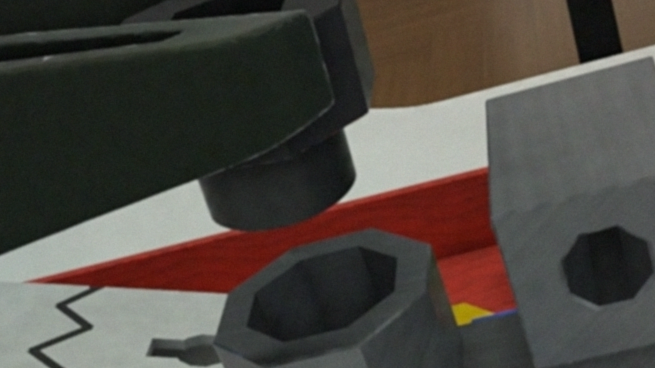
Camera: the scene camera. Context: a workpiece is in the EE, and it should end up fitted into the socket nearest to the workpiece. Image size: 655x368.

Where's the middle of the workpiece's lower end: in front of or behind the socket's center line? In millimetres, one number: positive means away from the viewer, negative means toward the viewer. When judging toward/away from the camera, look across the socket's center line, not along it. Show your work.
Bottom at (283, 194), socket at (322, 292)
Gap along the axis ≈ 13.5 mm
Pushed straight in, it lands at (323, 293)
Its miss has a component of 2.1 px toward the viewer
Scale that way ≈ 4.13 px/mm
Offset = 2.1 / 4.13 = 0.5 mm
Final answer: -0.5
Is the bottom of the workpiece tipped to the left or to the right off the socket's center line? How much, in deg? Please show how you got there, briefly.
Bottom at (283, 194)
20 mm back along its center line: (228, 21)
If it were straight, that would be at (216, 25)
The difference has a component of 13.3 px to the right
At about 9.83 px/mm, that's 13.3 / 9.83 = 1.4 mm
Its top leans asin(1.4 / 20) = 4° that way, so its bottom points to the left
Final answer: 4 degrees left
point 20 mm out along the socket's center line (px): (262, 141)
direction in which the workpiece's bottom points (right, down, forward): [0.22, 0.81, 0.54]
